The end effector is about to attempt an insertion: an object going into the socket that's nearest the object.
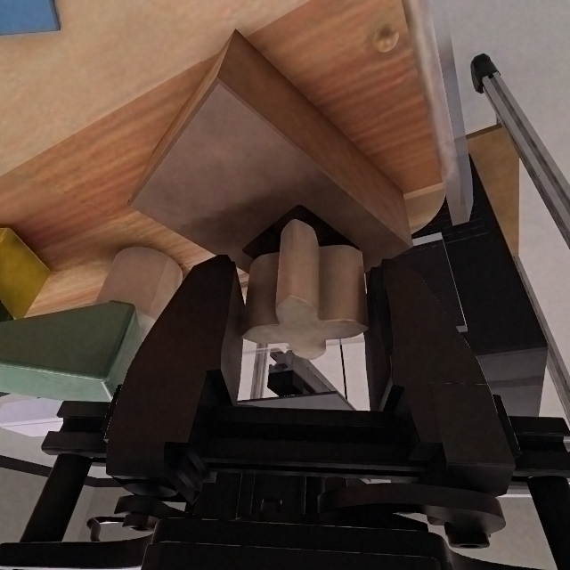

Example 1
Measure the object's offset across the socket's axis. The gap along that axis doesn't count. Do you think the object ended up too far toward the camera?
No
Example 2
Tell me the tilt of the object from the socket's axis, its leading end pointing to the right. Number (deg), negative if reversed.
-1
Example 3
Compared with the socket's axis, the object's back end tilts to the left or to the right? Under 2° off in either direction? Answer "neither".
neither
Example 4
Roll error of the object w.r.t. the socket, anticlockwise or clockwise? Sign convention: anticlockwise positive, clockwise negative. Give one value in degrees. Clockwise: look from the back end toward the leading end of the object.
9
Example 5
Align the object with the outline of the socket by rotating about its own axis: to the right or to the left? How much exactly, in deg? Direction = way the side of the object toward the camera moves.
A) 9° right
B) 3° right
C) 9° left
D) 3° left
A
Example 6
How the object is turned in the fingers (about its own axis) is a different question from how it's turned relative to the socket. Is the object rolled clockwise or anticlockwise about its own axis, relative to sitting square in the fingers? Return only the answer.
clockwise
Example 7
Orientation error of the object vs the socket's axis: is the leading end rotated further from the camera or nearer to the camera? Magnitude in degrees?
nearer, 1°
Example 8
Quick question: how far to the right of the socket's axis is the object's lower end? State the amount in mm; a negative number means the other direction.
1.5
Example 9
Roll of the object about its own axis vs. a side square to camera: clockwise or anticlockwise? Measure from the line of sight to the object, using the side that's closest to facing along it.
clockwise
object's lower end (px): (304, 259)
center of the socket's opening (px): (299, 250)
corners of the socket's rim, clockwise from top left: (239, 250), (299, 202), (361, 249), (300, 286)
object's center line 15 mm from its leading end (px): (303, 302)
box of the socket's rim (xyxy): [239, 202, 361, 286]
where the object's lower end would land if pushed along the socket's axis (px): (304, 253)
